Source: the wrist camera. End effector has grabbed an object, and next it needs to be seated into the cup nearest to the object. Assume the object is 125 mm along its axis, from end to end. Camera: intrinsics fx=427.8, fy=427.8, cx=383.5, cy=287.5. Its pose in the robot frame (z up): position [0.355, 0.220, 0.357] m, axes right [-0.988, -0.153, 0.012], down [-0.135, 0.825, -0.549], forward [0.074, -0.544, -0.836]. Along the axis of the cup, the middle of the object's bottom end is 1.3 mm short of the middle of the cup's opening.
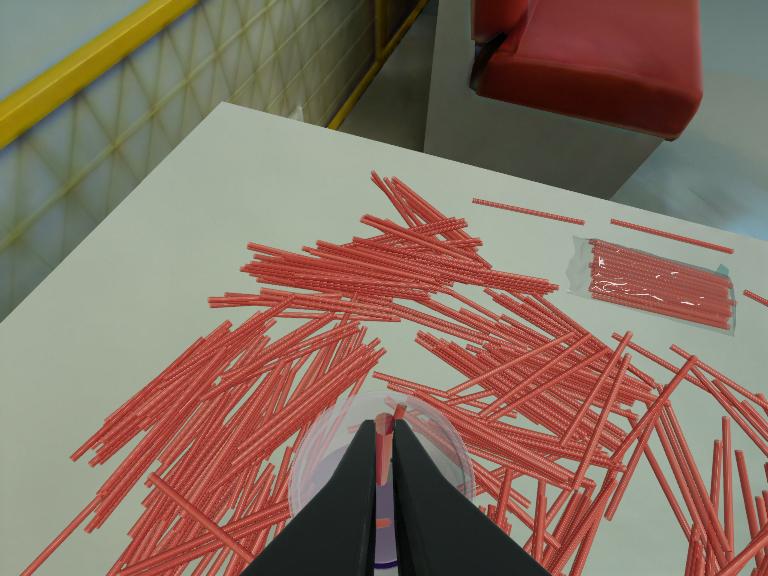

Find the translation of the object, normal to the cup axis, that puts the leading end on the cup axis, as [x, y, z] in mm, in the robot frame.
[-0.5, -0.3, 0.0]
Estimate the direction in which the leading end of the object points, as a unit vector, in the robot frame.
[0.01, -0.06, -1.00]
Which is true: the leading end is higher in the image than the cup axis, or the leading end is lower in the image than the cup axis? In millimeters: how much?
0 mm
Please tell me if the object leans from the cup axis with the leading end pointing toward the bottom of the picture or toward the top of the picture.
up
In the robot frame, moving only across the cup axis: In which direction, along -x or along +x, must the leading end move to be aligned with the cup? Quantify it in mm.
-x, 1 mm
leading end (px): (381, 480)
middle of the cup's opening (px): (382, 480)
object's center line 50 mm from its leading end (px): (382, 466)
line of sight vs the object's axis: 6°
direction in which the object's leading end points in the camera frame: [-0.01, 0.50, 0.87]
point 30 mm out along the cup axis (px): (382, 468)
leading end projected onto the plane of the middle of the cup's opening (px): (381, 480)
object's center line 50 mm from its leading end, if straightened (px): (382, 458)
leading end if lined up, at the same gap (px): (382, 479)
